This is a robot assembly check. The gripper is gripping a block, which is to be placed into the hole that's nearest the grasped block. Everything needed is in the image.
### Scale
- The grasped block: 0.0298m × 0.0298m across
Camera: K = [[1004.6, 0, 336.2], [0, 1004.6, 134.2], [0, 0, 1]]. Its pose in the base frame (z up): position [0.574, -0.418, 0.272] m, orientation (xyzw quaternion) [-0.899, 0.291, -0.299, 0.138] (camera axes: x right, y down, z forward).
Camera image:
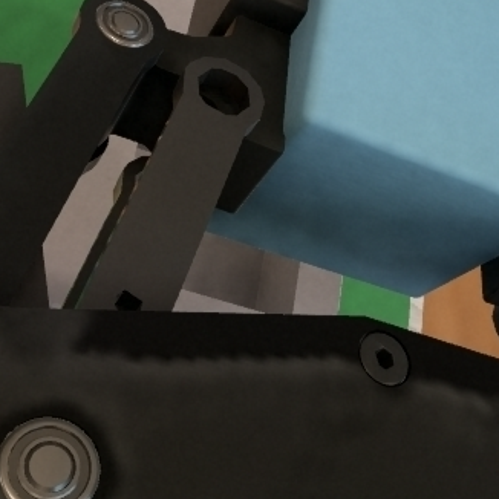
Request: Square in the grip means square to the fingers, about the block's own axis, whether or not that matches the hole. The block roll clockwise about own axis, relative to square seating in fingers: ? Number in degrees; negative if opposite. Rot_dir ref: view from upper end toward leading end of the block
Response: -1
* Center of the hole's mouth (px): [219, 206]

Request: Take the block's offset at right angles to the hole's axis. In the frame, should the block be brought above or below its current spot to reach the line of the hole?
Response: Above

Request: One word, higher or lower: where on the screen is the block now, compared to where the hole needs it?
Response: lower

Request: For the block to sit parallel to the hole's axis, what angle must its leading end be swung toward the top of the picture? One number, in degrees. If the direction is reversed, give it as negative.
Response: -1

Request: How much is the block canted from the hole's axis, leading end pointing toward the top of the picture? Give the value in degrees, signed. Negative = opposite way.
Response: 1
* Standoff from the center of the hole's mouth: 43.2 mm
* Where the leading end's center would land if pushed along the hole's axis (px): [201, 267]

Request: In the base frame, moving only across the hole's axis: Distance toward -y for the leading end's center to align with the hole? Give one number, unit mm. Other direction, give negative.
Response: -6.4

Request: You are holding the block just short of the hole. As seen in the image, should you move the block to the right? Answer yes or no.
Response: Yes

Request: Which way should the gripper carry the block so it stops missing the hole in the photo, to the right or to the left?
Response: It should carry it to the right.

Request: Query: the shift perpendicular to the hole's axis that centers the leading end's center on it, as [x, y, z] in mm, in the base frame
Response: [9.1, 6.4, 0.0]

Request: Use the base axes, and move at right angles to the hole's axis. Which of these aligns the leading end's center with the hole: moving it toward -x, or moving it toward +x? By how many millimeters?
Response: 9.1 mm +x
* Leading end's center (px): [324, 156]
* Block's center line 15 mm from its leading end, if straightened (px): [385, 101]

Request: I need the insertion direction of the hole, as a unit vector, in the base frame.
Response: [0.00, 0.00, -1.00]
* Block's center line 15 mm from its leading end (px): [385, 103]
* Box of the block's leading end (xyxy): [188, 15, 436, 302]
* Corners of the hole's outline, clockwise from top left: [149, 96], [315, 155], [291, 321], [106, 267]

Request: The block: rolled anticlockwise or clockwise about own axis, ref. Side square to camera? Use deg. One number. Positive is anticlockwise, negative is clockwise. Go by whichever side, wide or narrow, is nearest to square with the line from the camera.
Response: 35
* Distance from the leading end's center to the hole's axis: 11.1 mm
